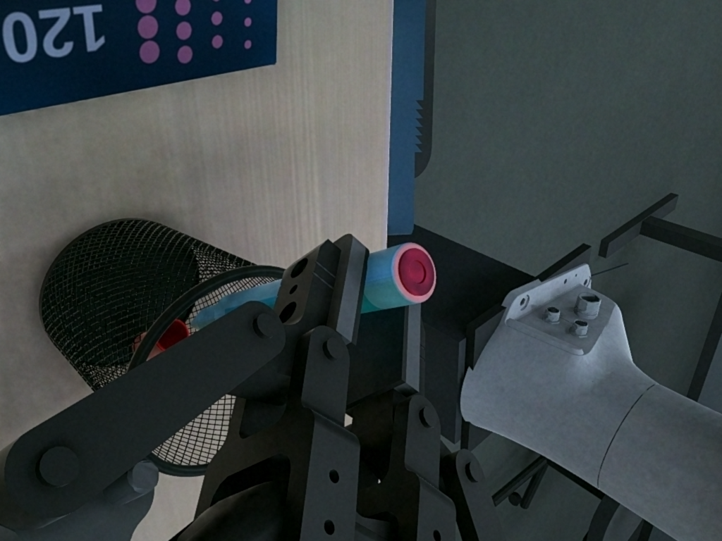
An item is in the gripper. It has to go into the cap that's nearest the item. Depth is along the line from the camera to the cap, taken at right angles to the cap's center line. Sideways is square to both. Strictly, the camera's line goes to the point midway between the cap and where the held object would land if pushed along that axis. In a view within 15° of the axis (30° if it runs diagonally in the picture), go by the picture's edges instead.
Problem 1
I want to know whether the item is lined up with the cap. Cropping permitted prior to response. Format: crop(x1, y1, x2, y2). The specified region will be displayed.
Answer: crop(140, 290, 250, 400)
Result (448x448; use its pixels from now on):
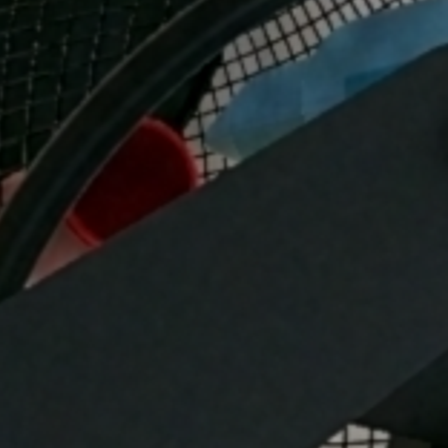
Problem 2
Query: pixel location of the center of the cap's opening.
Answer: (130, 185)
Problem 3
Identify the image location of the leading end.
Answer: (217, 138)
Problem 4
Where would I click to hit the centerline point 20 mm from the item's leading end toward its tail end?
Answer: (304, 118)
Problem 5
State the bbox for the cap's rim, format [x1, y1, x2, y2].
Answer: [69, 124, 190, 245]
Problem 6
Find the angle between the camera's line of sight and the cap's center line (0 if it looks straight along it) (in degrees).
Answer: 20°
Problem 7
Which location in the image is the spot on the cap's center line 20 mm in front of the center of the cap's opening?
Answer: (190, 158)
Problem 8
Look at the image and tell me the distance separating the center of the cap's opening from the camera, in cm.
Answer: 29.5 cm
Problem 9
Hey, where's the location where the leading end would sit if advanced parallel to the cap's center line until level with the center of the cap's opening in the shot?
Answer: (130, 178)
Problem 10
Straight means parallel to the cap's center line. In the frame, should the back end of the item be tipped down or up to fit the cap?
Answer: up
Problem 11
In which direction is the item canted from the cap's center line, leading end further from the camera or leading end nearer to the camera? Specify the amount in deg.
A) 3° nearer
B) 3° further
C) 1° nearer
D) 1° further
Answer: A
